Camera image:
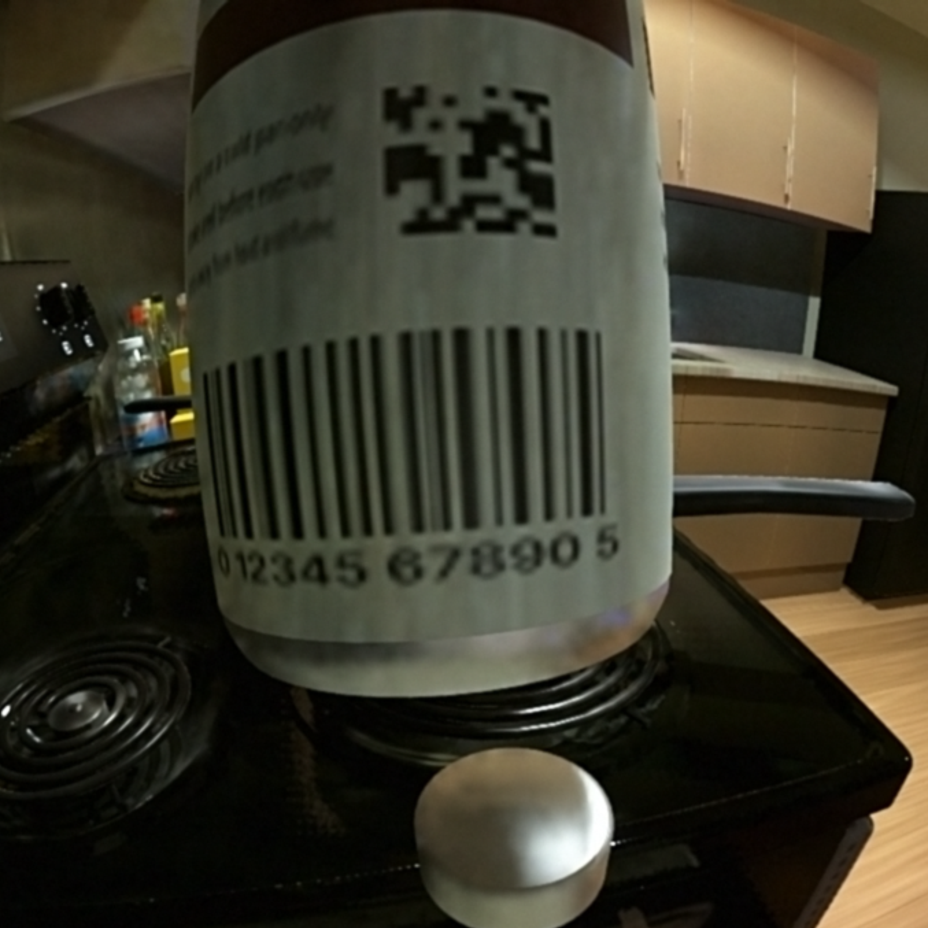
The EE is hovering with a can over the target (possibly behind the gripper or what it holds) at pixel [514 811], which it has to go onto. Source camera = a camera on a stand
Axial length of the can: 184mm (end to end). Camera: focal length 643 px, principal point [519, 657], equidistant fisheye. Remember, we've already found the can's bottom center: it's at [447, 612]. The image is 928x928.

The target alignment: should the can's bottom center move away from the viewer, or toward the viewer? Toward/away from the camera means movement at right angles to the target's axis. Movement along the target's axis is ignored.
toward

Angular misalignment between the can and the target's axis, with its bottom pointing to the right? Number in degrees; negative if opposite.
3

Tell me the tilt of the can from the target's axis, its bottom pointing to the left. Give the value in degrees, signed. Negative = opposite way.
-3

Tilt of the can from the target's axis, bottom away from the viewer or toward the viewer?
toward

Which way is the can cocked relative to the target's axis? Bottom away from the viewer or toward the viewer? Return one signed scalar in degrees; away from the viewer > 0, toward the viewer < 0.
-13
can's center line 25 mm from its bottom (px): [432, 403]
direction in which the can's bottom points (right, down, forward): [0.04, 0.93, 0.37]
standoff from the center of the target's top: 22.9 mm
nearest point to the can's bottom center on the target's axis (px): [517, 666]
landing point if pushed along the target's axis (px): [455, 752]
